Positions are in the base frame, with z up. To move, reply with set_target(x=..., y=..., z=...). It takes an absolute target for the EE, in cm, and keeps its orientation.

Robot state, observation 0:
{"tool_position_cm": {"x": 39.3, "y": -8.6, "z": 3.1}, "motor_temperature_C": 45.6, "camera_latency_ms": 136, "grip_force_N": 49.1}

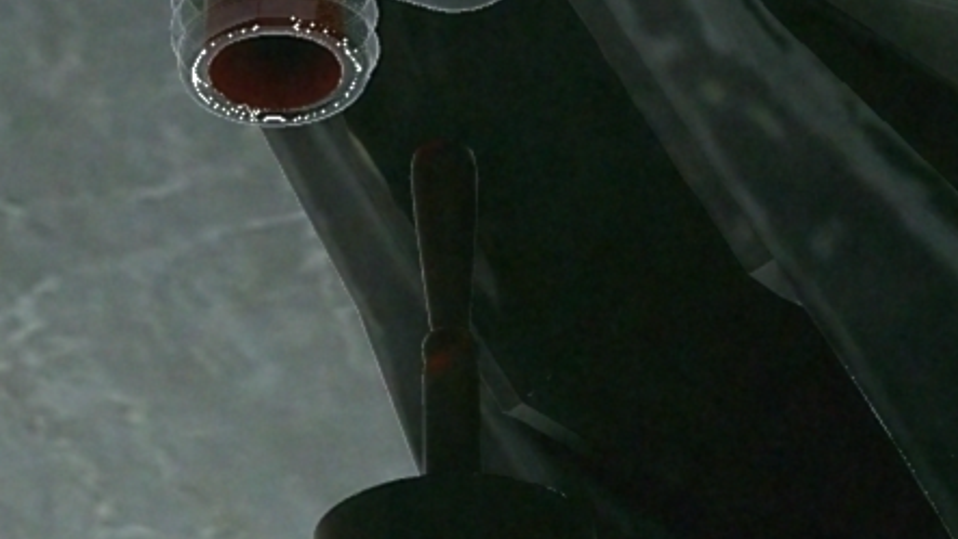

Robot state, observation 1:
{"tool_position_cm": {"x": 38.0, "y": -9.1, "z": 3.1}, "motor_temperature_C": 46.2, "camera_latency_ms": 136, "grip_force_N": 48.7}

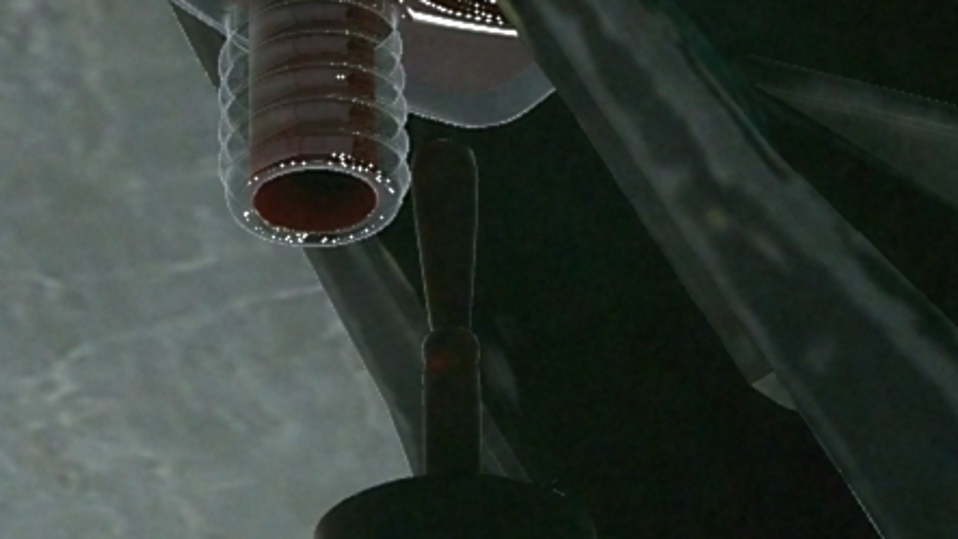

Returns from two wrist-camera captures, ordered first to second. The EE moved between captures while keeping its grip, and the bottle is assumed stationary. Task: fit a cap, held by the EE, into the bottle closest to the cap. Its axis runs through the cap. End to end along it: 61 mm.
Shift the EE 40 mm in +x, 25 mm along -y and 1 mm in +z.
set_target(x=42.0, y=-11.6, z=3.2)
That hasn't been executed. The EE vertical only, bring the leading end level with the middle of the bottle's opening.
set_target(x=38.0, y=-9.1, z=3.1)
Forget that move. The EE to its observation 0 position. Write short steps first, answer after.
Now at {"x": 38.0, "y": -9.1, "z": 3.1}
Move by {"x": 1.3, "y": 0.5, "z": 0.0}
x: 38.0 + 1.3 = 39.3
y: -9.1 + 0.5 = -8.6
z: 3.1 + 0.0 = 3.1
Answer: set_target(x=39.3, y=-8.6, z=3.1)
